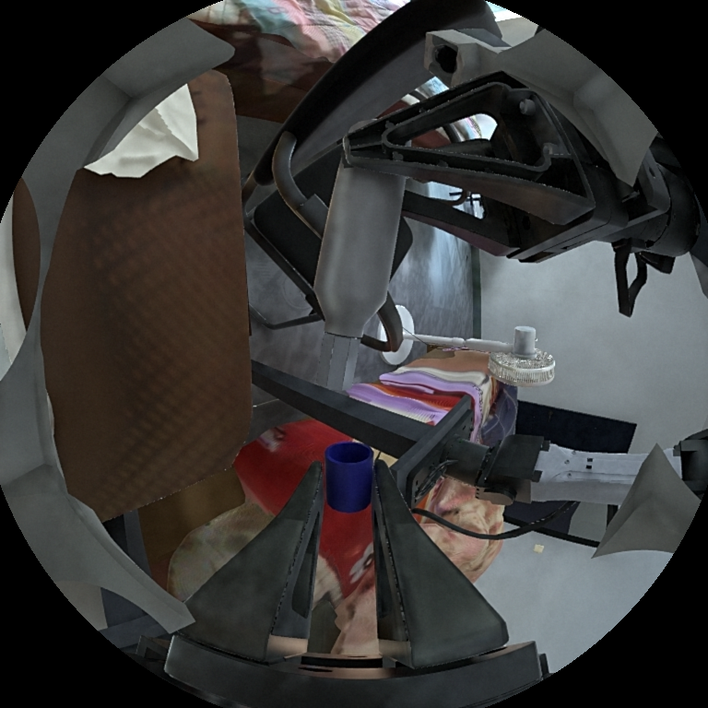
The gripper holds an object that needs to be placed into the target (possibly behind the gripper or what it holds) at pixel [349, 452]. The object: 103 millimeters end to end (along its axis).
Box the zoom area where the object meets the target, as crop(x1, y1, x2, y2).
crop(150, 190, 450, 490)
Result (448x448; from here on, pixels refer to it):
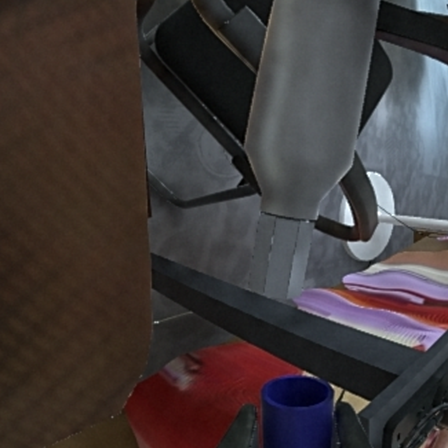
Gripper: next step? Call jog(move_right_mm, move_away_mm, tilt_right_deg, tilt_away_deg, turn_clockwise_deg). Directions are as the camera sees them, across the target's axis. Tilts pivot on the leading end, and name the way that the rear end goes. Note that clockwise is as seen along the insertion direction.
jog(5.8, -8.4, -9, 3, 0)
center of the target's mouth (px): (297, 391)
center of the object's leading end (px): (274, 289)
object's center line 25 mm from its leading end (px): (291, 188)
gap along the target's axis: 23.5 mm
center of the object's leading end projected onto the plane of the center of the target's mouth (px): (274, 376)
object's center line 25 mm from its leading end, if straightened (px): (275, 186)
